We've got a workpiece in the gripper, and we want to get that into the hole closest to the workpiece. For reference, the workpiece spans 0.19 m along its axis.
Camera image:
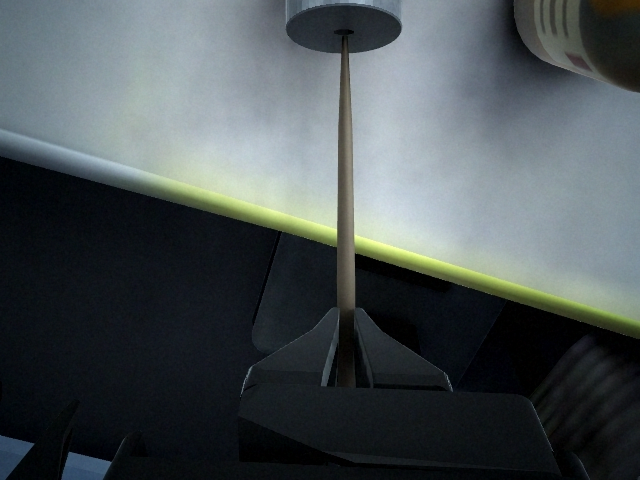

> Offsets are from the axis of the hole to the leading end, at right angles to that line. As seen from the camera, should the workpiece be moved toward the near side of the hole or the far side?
near

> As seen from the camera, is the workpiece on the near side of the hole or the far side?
far

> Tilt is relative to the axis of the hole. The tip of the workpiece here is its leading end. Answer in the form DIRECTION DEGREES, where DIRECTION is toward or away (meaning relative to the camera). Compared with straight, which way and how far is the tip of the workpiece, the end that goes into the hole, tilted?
toward 5

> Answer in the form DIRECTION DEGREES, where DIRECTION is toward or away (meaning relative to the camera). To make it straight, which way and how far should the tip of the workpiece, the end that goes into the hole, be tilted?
away 5

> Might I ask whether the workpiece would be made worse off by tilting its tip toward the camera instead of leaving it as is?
Yes
